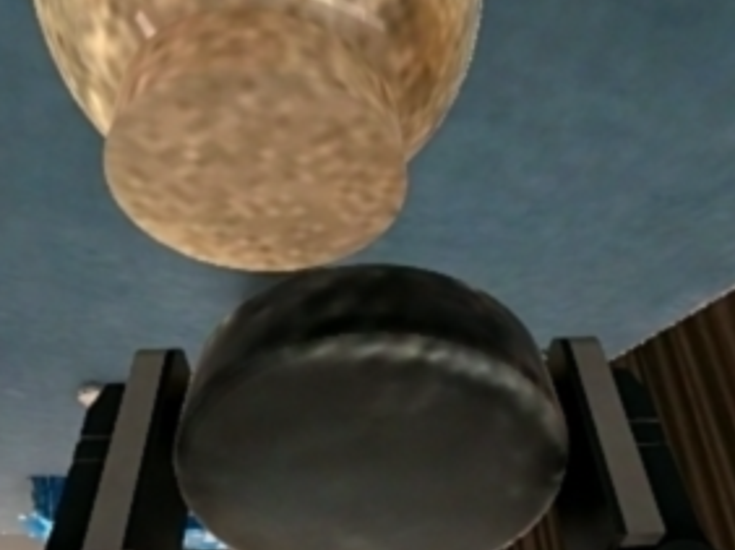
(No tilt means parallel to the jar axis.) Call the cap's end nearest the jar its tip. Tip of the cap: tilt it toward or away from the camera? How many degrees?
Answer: Toward, 23.7°

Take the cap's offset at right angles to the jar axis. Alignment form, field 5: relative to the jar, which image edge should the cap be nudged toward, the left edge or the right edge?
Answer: Left edge

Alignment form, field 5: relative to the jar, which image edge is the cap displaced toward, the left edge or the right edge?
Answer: Right edge

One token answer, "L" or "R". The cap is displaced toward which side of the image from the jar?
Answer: R

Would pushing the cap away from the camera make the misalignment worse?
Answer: Yes

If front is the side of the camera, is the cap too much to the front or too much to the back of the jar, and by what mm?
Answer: Too much to the back, 15.7 mm.

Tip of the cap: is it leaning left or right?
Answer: Right.

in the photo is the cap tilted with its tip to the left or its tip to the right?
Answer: right

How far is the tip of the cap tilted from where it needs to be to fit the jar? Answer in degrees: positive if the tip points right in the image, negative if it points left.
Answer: +2.4°
